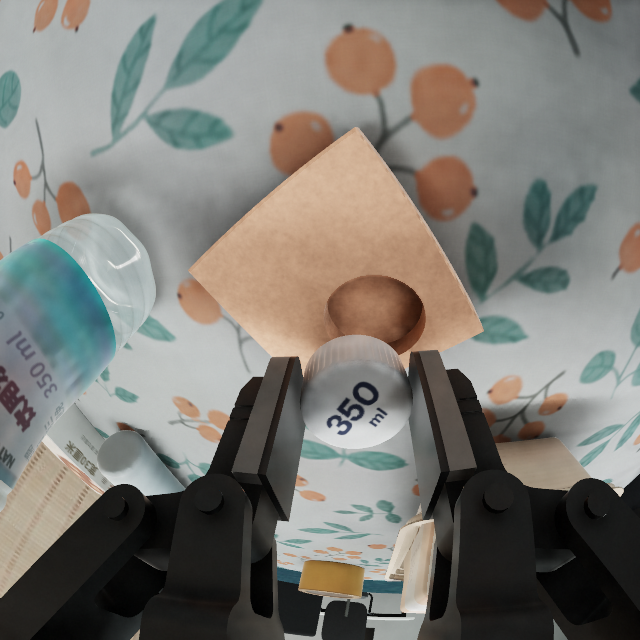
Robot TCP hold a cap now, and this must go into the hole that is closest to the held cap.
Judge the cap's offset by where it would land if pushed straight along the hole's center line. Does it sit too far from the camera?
Yes.

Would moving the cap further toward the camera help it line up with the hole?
Yes

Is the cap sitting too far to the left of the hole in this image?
Yes

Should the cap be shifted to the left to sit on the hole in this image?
No

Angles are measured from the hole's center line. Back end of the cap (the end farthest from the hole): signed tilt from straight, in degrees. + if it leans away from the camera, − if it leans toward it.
-13°

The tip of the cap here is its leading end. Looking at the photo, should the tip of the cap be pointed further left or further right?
It should be pointed further right.
